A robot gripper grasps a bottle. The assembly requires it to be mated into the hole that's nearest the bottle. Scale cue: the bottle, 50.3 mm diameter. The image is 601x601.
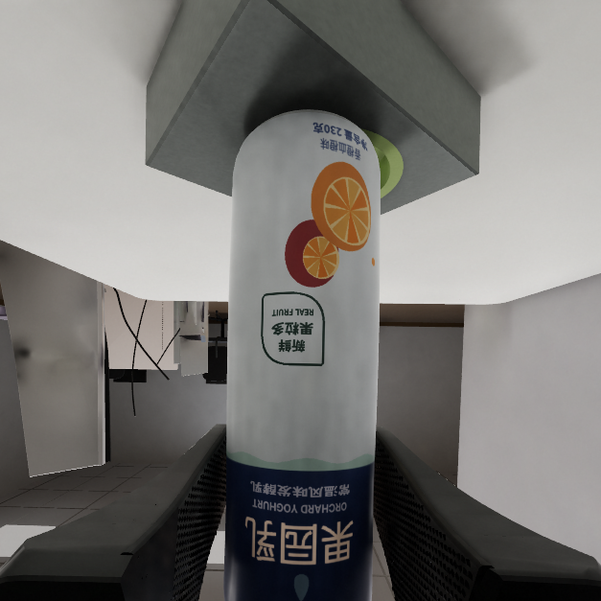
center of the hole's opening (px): (323,179)
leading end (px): (306,157)
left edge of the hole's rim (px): (261,181)
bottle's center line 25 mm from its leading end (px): (304,226)
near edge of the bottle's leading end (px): (305,104)
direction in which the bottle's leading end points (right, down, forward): [0.02, -1.00, 0.07]
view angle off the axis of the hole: 61 degrees
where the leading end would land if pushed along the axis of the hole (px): (306,147)
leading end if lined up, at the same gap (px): (323,188)
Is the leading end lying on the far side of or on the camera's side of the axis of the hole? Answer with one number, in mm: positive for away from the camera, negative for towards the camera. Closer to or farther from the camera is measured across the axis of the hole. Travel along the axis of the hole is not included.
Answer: -20.6
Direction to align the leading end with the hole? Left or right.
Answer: right
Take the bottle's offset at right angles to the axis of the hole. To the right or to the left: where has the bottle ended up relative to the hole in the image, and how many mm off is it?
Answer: To the left, 6.8 mm
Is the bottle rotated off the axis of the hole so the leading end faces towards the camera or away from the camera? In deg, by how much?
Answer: 5 degrees away
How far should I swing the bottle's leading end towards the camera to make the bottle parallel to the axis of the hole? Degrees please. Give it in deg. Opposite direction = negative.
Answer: 5
